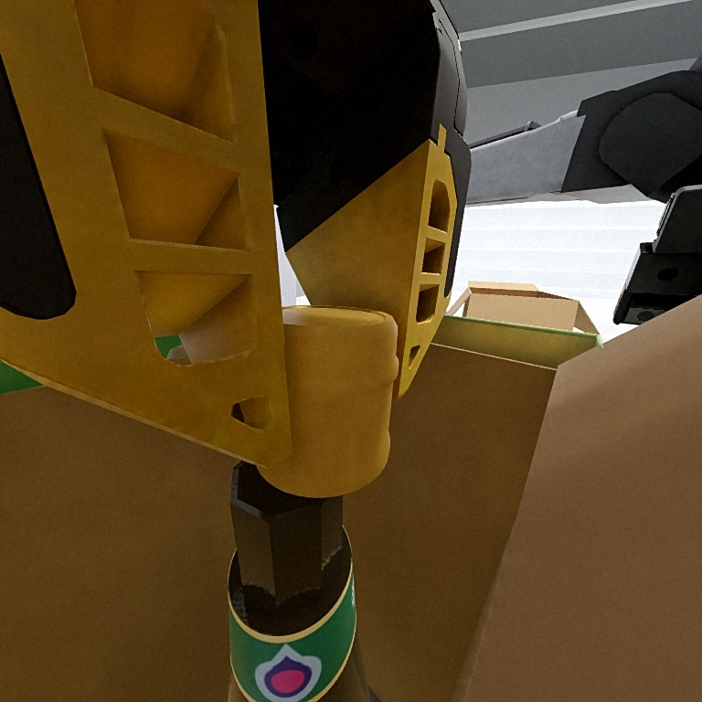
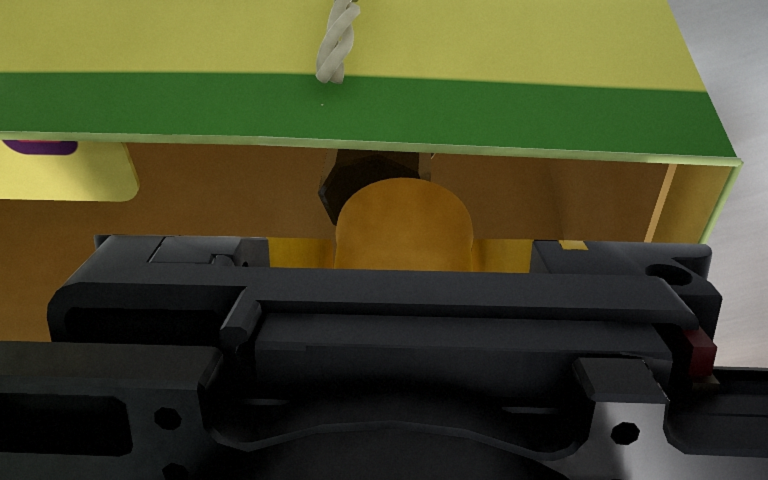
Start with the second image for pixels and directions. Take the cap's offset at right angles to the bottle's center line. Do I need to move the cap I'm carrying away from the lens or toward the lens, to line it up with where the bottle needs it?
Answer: I need to move it toward the lens.
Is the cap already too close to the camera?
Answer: No
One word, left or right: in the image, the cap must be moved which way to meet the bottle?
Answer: left
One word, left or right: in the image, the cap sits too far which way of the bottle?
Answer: right
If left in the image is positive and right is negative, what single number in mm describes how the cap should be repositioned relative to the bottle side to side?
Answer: +8.3 mm
